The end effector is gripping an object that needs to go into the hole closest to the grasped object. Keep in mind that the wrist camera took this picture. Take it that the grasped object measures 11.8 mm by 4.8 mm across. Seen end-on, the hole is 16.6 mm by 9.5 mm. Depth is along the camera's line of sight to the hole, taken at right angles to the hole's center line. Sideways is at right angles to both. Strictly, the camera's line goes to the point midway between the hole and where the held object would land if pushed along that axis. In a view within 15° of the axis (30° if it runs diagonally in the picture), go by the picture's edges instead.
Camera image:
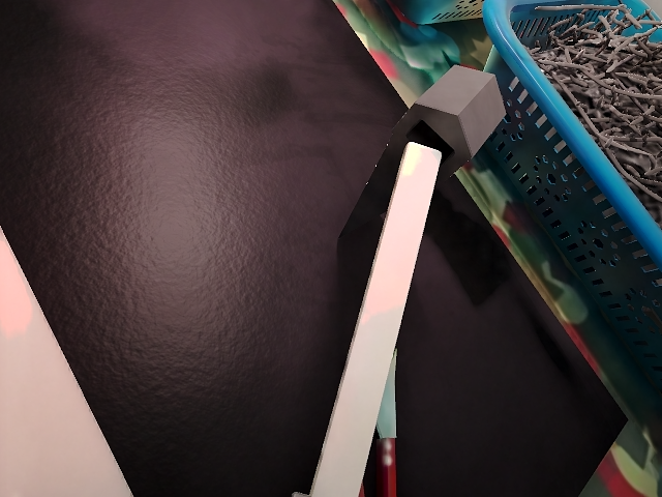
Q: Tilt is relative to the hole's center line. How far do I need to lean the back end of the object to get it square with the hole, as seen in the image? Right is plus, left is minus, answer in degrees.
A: -24°
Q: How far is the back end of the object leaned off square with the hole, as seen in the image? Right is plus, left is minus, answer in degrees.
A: 24°
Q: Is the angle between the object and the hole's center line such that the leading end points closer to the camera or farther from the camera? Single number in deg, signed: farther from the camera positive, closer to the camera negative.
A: -17
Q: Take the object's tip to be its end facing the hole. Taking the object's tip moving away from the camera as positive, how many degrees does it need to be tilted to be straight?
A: 17°
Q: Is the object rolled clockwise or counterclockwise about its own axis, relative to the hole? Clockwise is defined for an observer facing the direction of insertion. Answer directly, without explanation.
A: counterclockwise
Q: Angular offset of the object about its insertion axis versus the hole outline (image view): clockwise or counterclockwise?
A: counterclockwise
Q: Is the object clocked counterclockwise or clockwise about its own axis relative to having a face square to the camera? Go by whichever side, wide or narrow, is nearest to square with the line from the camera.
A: clockwise
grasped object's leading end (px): (423, 148)
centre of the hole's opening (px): (430, 143)
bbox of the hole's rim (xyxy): [404, 117, 457, 169]
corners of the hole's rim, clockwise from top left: (420, 117), (457, 152), (439, 169), (404, 135)
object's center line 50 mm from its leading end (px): (386, 293)
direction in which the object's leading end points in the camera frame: [0.28, -0.91, 0.31]
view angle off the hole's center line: 37°
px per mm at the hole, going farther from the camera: 2.5
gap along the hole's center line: 4.3 mm
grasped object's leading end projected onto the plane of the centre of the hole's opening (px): (429, 142)
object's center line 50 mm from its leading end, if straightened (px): (341, 237)
